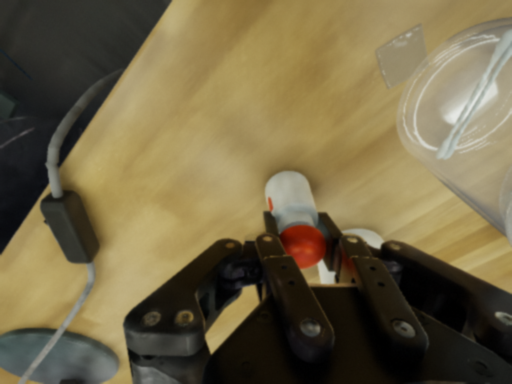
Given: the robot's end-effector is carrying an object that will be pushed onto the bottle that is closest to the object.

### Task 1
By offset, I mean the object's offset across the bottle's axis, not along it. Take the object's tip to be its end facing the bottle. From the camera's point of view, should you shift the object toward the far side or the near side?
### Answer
The near side
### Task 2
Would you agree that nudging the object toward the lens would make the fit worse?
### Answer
No
